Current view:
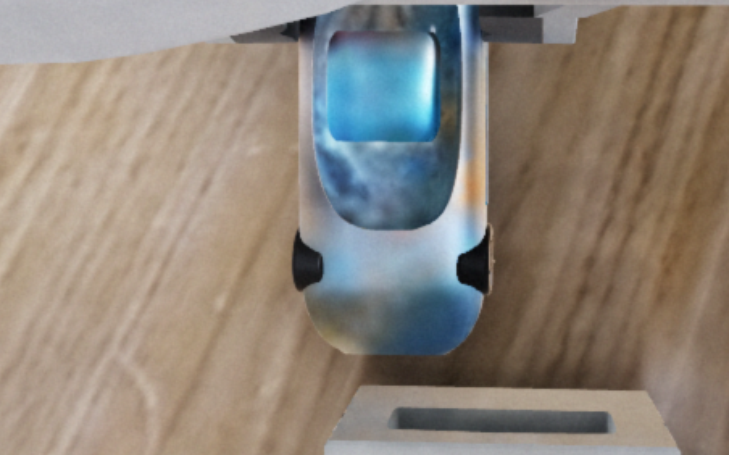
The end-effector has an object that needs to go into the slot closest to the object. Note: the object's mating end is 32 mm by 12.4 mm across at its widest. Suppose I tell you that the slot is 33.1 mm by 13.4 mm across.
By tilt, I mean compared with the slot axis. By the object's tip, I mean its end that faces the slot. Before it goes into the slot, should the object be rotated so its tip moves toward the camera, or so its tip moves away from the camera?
It should be rotated so its tip moves toward the camera.

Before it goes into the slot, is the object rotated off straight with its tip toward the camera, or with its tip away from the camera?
It's rotated with its tip away from the camera.

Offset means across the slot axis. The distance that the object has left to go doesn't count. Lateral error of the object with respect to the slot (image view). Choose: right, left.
Left

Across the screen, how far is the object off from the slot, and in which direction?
16.8 mm to the left

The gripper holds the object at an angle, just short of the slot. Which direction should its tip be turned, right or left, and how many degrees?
Left, 2 degrees

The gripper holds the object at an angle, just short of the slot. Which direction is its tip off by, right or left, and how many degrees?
Right, 2 degrees

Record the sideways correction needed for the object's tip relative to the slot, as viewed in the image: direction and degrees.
Left, 2°

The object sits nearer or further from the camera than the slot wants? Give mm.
Further, 18.1 mm.

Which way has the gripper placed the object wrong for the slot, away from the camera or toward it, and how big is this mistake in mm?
Away from the camera, 18.1 mm.

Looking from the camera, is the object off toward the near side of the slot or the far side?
Far side
